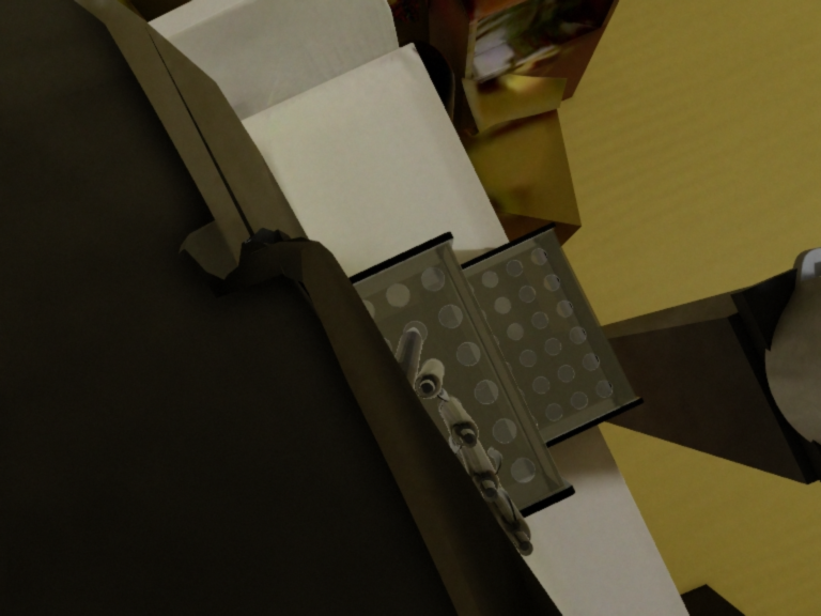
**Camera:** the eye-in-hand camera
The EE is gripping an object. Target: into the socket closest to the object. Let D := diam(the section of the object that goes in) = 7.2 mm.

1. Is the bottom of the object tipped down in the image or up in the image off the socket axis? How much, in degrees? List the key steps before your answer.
Bottom at (414, 330)
30 mm back along its center line: (408, 352)
If it were straight, that would be at (411, 326)
The difference has a component of 25.9 px down in the image
At about 2.33 px/mm, that's 25.9 / 2.33 = 11.1 mm
Its upper end leans asin(11.1 / 30) = 22° that way, so its bottom points up in the image
Final answer: 22 degrees up
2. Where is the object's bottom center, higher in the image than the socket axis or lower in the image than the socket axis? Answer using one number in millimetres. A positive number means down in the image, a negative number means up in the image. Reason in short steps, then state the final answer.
Bottom at (414, 330), socket at (415, 332)
Gap along the axis ≈ 9.9 mm
Pushed straight in, it lands at (414, 331)
Its miss has a component of 0.7 px up in the image
Scale that way ≈ 2.03 px/mm
Offset = 0.7 / 2.03 = 0.3 mm
Final answer: -0.3
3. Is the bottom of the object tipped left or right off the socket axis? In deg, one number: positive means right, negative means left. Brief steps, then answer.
Bottom at (414, 330)
30 mm back along its center line: (408, 352)
If it were straight, that would be at (411, 326)
The difference has a component of 2.8 px left
At about 2.33 px/mm, that's 2.8 / 2.33 = 1.2 mm
Its upper end leans asin(1.2 / 30) = 2° that way, so its bottom points right
Final answer: 2
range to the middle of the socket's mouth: 30.5 cm
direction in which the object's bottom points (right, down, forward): [0.08, -0.28, 0.96]
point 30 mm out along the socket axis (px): (412, 328)
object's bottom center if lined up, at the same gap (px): (414, 331)
